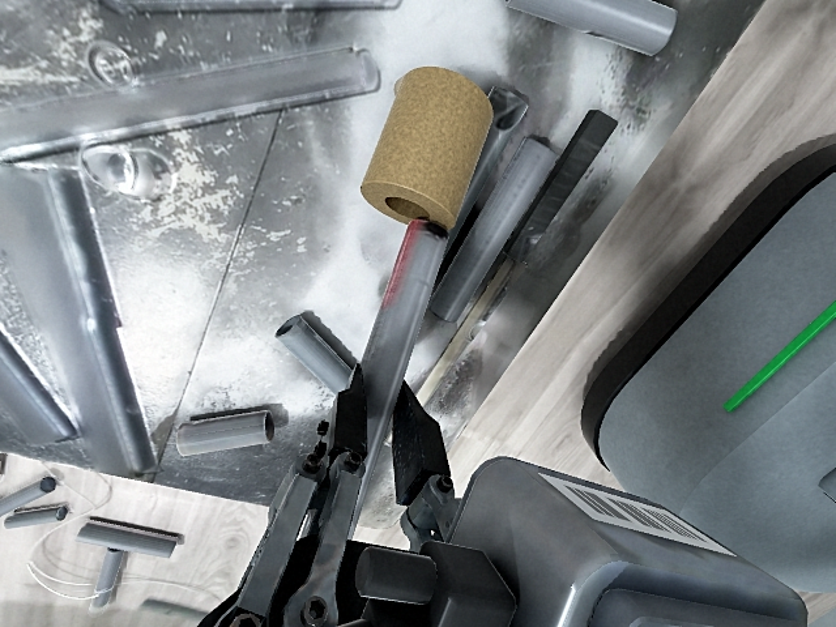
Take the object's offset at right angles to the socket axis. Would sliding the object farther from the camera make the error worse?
Yes
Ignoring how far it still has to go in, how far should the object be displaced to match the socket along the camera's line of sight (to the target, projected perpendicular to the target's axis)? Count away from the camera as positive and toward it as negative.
-9.0 mm
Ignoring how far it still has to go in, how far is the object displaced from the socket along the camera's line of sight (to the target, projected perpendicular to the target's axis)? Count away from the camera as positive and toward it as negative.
+9.0 mm
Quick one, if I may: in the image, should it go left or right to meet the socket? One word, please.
left
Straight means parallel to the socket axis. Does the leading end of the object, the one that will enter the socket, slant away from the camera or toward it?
away
